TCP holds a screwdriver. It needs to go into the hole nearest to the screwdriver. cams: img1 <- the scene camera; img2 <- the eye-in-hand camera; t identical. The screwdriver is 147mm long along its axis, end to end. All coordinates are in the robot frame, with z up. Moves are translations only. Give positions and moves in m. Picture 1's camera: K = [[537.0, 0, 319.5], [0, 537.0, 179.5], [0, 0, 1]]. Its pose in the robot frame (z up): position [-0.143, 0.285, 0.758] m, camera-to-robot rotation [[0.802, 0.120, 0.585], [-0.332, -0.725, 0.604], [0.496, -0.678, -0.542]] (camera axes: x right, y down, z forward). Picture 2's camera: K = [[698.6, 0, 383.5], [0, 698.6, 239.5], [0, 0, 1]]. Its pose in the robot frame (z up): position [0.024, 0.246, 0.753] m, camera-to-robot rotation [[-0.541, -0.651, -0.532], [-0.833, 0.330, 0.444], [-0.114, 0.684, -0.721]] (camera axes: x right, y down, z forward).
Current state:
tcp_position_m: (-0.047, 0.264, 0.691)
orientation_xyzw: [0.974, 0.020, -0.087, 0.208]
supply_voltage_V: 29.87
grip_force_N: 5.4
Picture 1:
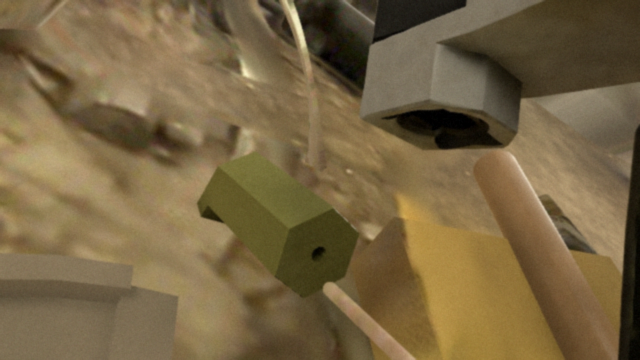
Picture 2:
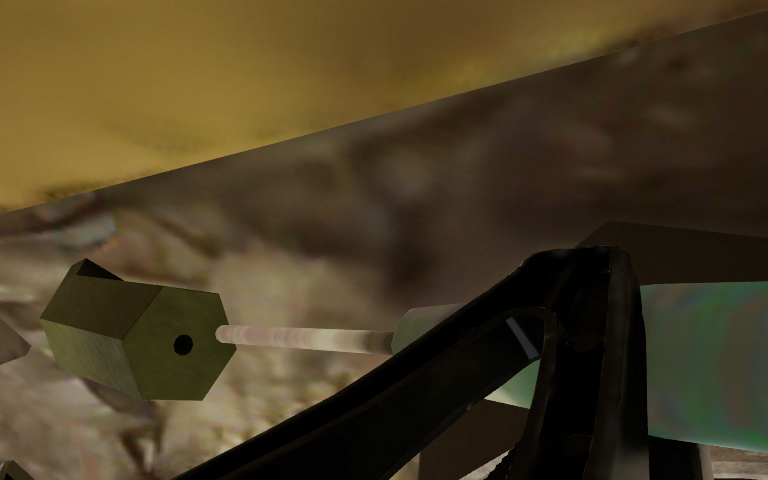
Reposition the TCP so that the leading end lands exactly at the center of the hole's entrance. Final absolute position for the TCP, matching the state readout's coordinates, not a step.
(-0.046, 0.274, 0.692)
